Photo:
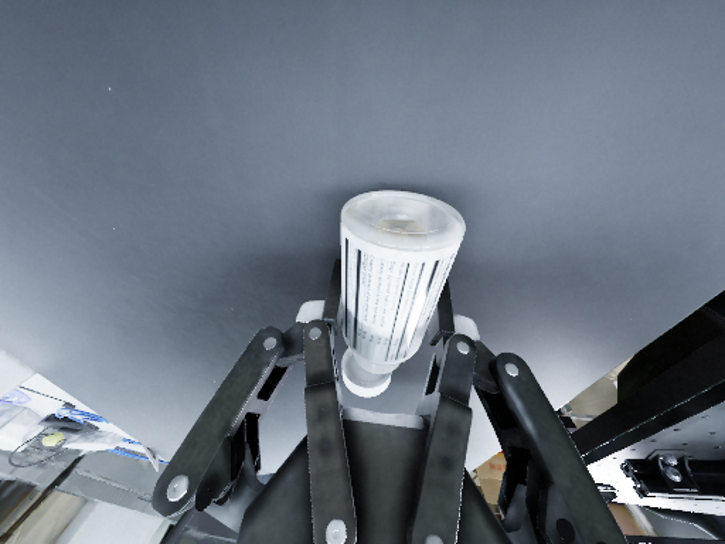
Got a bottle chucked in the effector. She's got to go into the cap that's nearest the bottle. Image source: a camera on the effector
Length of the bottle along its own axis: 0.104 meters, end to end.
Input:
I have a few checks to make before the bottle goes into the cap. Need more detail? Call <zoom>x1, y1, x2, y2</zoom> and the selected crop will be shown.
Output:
<zoom>180, 120, 490, 430</zoom>
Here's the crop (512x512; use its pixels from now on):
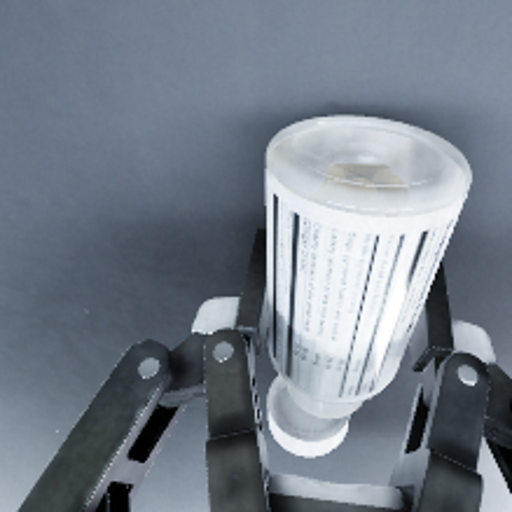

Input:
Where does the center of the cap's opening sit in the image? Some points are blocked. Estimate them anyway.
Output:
(309, 399)

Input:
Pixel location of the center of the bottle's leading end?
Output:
(326, 378)

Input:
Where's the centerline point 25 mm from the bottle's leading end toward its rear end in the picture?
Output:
(333, 343)

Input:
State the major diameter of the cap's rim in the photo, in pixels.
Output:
74

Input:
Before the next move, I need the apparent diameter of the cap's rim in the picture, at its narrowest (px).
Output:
68

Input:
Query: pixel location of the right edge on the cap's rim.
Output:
(346, 406)

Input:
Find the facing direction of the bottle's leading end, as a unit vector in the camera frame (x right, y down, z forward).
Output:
[-0.05, 0.77, 0.63]

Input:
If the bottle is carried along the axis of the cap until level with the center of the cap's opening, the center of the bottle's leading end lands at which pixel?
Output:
(322, 407)

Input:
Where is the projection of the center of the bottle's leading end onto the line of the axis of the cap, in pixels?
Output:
(313, 370)

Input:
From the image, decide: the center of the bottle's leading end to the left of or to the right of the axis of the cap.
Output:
Right

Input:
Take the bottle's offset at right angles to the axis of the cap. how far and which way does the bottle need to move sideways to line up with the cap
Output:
6 mm left

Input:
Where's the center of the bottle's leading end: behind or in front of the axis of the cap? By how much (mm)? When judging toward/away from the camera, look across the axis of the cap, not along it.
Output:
3 mm in front

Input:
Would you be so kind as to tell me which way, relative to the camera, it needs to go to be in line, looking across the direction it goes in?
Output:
Away from the camera

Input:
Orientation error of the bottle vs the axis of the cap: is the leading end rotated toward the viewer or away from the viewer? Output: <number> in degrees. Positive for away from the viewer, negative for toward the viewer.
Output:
3.8
